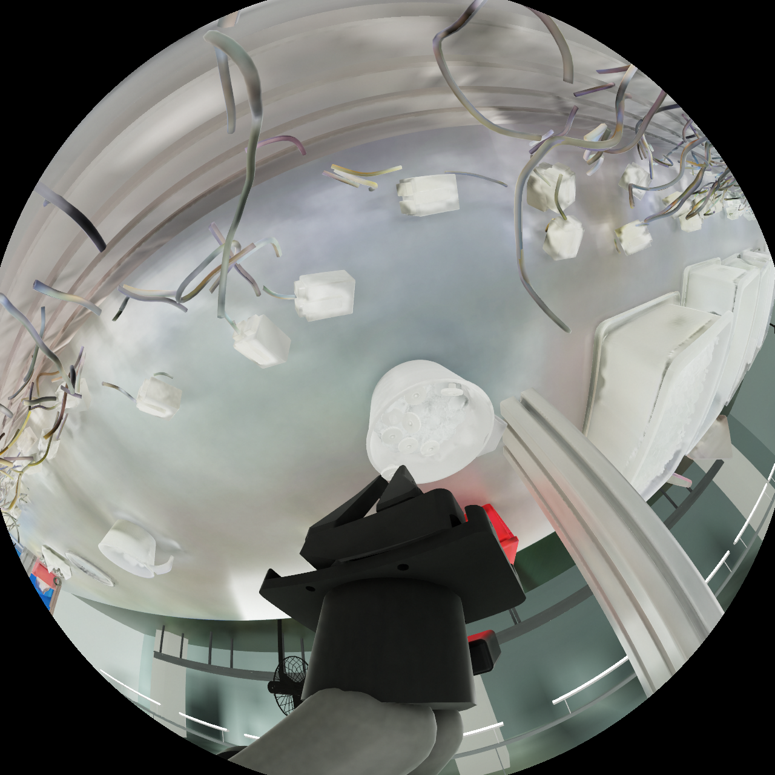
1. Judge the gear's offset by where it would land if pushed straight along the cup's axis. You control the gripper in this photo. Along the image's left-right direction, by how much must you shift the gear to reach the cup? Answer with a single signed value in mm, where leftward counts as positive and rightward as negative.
-34 mm
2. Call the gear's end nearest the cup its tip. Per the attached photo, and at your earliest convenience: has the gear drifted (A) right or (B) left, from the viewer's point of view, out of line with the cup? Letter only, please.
B
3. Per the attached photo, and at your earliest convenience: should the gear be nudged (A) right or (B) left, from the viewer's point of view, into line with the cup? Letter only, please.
A
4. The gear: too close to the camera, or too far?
Too far
